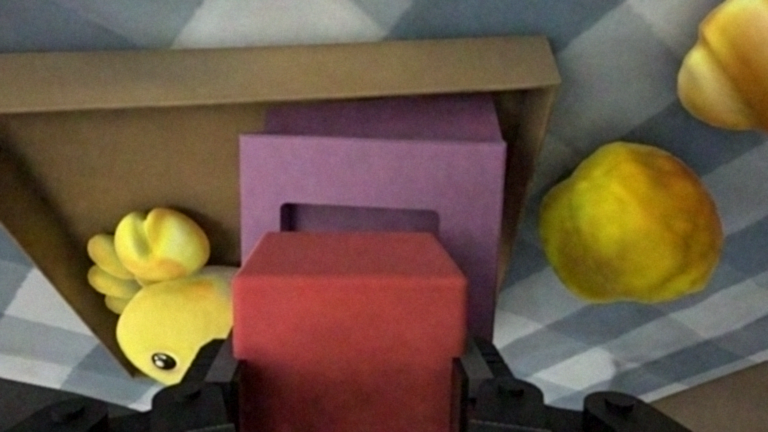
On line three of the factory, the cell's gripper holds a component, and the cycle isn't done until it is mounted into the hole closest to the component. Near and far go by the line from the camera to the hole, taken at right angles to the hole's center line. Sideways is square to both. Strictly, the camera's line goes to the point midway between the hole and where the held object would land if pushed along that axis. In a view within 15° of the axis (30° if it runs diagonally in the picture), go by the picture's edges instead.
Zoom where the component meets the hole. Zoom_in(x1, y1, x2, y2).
zoom_in(180, 112, 500, 432)
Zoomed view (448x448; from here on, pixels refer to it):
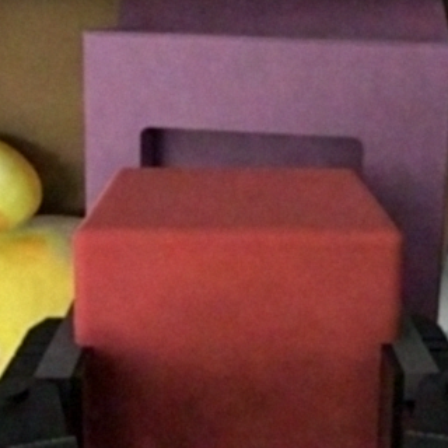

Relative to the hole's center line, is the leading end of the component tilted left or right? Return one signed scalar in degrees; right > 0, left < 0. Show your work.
Leading end at (235, 283)
50 mm back along its center line: (238, 392)
If it were straight, that would be at (172, 395)
The difference has a component of 55.3 px right
At about 6.51 px/mm, that's 55.3 / 6.51 = 8.5 mm
Its back end leans asin(8.5 / 50) = 10° that way, so its leading end points left
Final answer: -10

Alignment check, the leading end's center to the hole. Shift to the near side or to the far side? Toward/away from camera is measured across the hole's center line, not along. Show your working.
Leading end at (235, 283), hole at (247, 242)
Gap along the axis ≈ 15.6 mm
Pushed straight in, it lands at (248, 259)
Its miss has a component of 14.1 px to the far side
Scale that way ≈ 4.1 px/mm
Offset = 14.1 / 4.1 = 3.4 mm
Final answer: near side

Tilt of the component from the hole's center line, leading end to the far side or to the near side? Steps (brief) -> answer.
Leading end at (235, 283)
50 mm back along its center line: (238, 392)
If it were straight, that would be at (172, 395)
The difference has a component of 31.8 px to the near side
At about 5.88 px/mm, that's 31.8 / 5.88 = 5.4 mm
Its back end leans asin(5.4 / 50) = 6° that way, so its leading end points to the far side
Final answer: far side

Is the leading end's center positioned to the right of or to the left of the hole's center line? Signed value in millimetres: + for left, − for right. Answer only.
-2.1

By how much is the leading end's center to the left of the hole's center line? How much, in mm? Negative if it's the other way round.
-2.1
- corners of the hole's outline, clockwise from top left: (139, 125), (364, 137), (353, 357), (140, 339)
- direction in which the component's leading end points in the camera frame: [-0.07, -0.18, 0.98]
